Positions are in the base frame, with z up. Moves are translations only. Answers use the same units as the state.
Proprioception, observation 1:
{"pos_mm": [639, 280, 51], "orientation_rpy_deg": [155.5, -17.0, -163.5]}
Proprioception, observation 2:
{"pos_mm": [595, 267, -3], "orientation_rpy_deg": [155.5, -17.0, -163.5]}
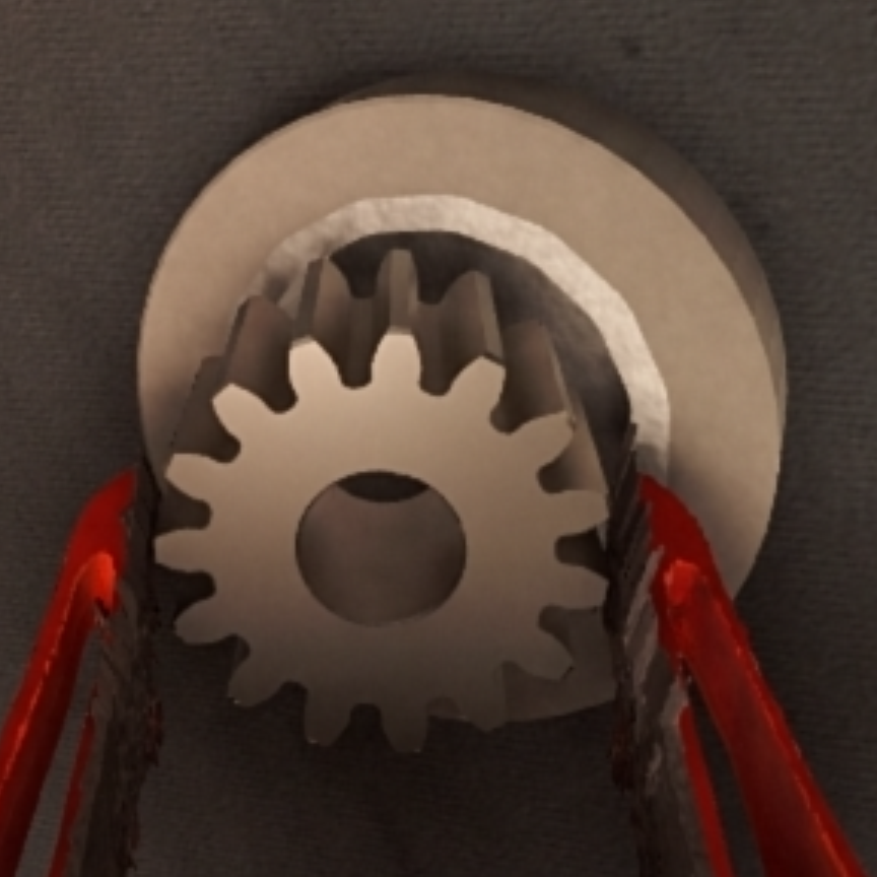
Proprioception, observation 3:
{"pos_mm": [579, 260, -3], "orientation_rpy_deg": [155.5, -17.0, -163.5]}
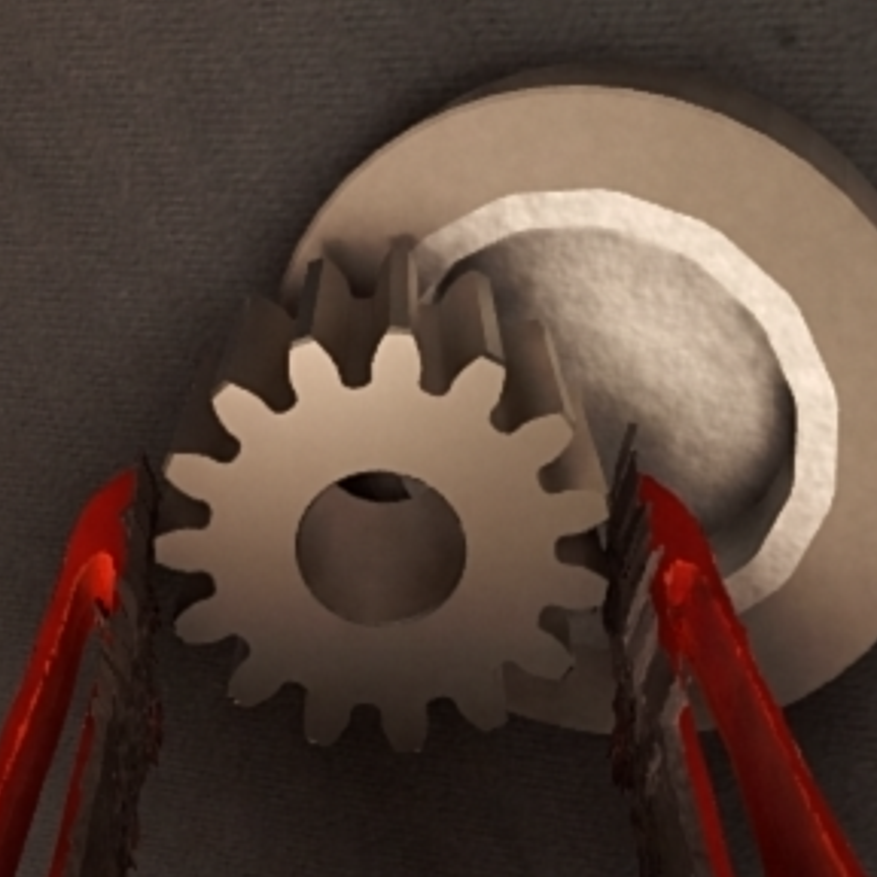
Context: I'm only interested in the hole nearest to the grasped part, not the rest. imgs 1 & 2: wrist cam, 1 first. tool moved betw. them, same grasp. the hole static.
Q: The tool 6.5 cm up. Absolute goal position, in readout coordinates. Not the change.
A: [579, 260, 62]

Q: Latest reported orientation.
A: [155.5, -17.0, -163.5]
